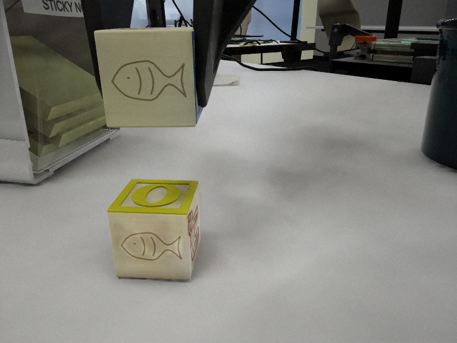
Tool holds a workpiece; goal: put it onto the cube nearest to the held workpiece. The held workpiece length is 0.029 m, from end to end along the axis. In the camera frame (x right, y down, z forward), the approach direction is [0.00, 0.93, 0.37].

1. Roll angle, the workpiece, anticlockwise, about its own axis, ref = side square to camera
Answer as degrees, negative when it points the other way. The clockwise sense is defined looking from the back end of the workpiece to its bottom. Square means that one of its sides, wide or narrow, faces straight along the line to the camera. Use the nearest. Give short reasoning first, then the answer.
Across its bottom, its midline runs from (119, 117) to (200, 116)
Square to the camera, that would run from (117, 119) to (200, 114)
So it's rolled about 12° clockwise
So: -12

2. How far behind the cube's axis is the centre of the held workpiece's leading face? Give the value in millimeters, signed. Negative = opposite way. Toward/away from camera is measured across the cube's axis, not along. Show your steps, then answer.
Bottom at (160, 116), cube at (156, 194)
Gap along the axis ≈ 31.6 mm
Pushed straight on, it lands at (165, 197)
Its miss has a component of 4.2 px toward the viewer
Scale that way ≈ 1.09 px/mm
Offset = 4.2 / 1.09 = 3.9 mm
So: -3.9

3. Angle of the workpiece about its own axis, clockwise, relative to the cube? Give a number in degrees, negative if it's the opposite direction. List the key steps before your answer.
Across its bottom, its midline runs from (119, 117) to (200, 116)
Matched to the cube, that would run from (120, 116) to (200, 117)
So it's rolled about 2° anticlockwise
So: -2

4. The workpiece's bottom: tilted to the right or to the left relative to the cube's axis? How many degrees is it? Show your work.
Bottom at (160, 116)
20 mm back along its center line: (155, 58)
If it were straight, that would be at (156, 58)
The difference has a component of 1.0 px to the left
At about 3.04 px/mm, that's 1.0 / 3.04 = 0.3 mm
Its back end leans asin(0.3 / 20) = 1° that way, so its bottom points to the right
So: right, 1°
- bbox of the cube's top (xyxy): [106, 178, 199, 213]
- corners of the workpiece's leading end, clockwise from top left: (106, 128), (130, 108), (204, 107), (196, 127)
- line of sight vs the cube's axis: 65°
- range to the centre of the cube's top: 15.3 cm
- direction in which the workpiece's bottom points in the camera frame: [0.02, 0.93, 0.37]
